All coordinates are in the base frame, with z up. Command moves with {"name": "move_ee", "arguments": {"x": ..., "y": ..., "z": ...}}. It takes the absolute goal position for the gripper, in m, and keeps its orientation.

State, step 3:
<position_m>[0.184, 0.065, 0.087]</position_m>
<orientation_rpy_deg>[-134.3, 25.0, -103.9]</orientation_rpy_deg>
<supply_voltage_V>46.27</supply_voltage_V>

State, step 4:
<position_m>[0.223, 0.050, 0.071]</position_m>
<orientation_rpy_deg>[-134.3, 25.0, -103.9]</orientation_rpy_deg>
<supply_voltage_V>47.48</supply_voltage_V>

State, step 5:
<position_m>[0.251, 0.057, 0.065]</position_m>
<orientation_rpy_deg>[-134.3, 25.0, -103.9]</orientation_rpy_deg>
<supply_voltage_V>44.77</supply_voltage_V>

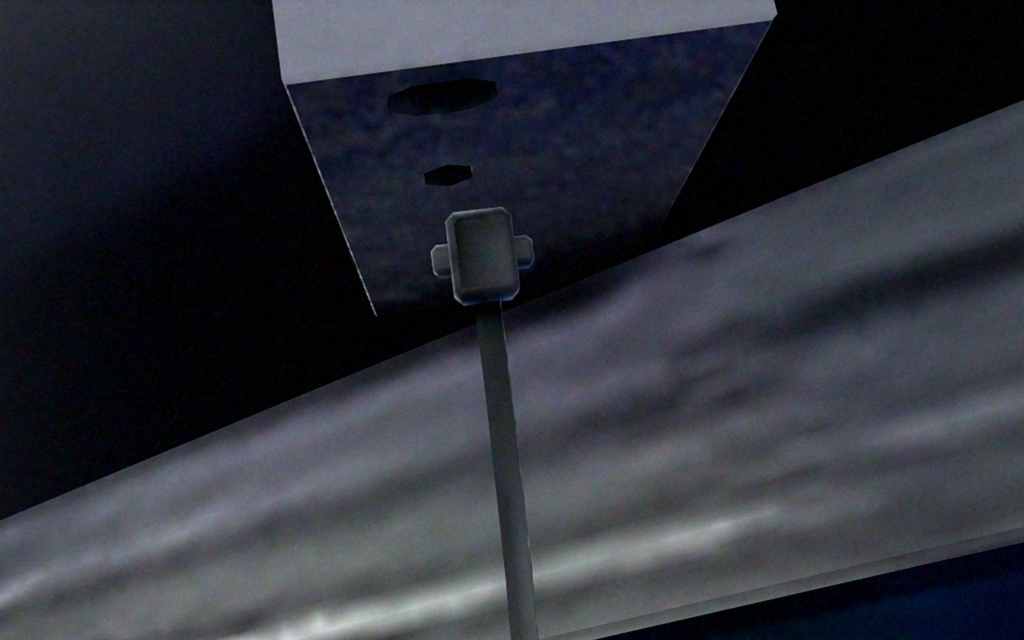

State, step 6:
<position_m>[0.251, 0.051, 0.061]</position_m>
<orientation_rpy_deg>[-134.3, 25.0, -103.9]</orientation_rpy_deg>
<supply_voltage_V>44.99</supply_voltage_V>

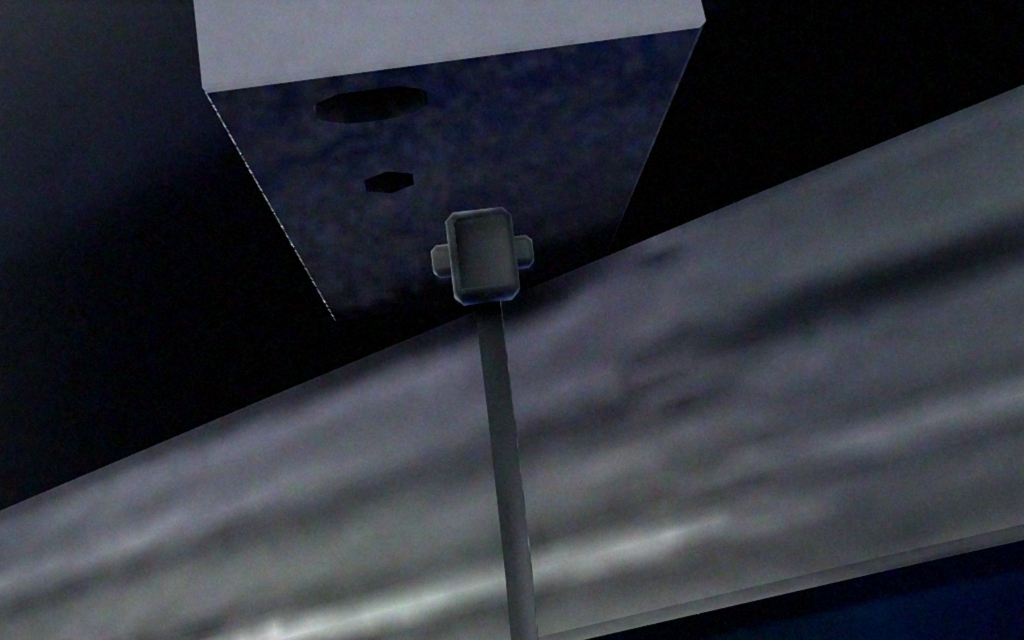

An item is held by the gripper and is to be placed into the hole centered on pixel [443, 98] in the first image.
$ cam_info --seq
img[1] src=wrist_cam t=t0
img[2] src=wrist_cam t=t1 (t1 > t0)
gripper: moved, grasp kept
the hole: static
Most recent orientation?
[-134.3, 25.0, -103.9]
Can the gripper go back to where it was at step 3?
{"name": "move_ee", "arguments": {"x": 0.184, "y": 0.065, "z": 0.087}}
